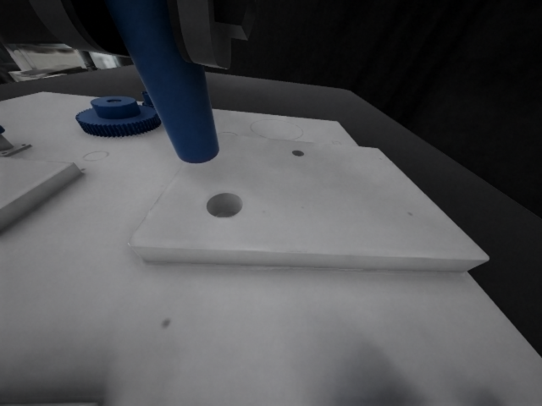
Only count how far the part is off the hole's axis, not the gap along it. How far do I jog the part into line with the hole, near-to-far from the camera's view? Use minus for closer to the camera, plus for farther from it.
-7.4 mm

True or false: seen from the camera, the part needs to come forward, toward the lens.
True

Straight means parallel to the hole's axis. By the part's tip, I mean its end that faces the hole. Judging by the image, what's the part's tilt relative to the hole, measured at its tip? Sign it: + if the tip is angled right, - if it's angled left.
4°

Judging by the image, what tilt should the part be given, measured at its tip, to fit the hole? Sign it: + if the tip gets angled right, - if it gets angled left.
-4°

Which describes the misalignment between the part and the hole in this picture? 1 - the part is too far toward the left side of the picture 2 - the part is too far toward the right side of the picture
1

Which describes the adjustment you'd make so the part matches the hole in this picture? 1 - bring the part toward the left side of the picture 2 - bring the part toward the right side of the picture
2

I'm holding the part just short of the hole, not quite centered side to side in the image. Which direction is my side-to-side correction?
Rightward.

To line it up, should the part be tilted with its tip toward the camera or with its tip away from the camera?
Tilt it 13° with its tip toward the camera.
